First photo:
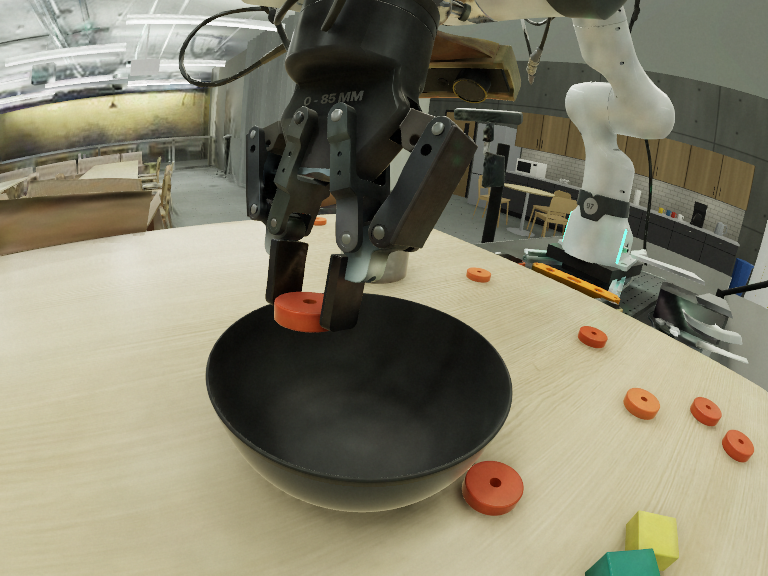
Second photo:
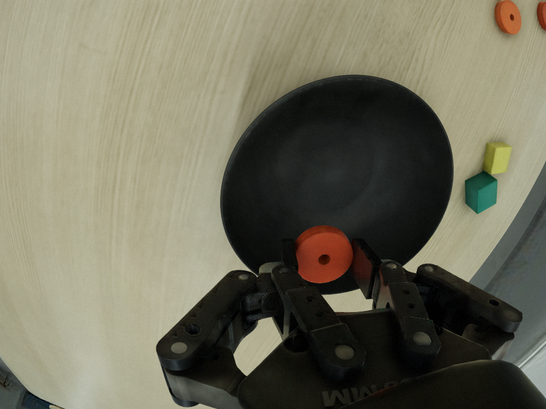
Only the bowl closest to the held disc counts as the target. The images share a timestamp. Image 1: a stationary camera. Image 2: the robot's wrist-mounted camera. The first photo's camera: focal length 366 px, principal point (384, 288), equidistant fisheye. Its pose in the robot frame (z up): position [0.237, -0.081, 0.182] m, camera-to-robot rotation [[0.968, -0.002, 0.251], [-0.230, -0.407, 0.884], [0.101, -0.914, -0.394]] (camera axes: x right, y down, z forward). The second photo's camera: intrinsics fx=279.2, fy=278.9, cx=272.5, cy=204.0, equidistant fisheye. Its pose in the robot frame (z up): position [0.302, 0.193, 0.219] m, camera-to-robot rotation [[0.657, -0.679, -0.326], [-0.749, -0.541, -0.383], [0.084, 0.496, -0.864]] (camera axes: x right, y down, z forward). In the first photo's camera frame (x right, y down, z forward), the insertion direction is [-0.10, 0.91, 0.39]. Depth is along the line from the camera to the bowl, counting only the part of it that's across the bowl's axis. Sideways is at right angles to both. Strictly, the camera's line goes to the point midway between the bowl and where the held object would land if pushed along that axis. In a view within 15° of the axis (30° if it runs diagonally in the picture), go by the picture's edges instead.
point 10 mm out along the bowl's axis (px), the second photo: (355, 215)
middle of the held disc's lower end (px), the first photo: (308, 319)
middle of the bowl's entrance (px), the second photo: (350, 207)
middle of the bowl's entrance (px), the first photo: (361, 355)
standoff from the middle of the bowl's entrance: 20.1 mm

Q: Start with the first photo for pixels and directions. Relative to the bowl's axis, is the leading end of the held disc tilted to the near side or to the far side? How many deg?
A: 8° to the near side

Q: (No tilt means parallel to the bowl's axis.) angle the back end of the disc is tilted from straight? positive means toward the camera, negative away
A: -8°
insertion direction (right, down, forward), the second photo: [-0.08, -0.50, 0.86]

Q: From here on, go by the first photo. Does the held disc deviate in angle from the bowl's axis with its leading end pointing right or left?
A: left
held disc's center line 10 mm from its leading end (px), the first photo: (309, 301)
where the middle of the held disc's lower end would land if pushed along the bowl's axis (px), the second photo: (314, 232)
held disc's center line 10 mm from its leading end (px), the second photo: (323, 259)
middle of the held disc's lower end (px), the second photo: (320, 250)
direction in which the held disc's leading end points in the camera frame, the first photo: [-0.13, 0.96, 0.26]
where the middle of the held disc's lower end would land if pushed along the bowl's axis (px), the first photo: (308, 351)
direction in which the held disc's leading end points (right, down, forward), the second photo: [-0.02, -0.38, 0.93]
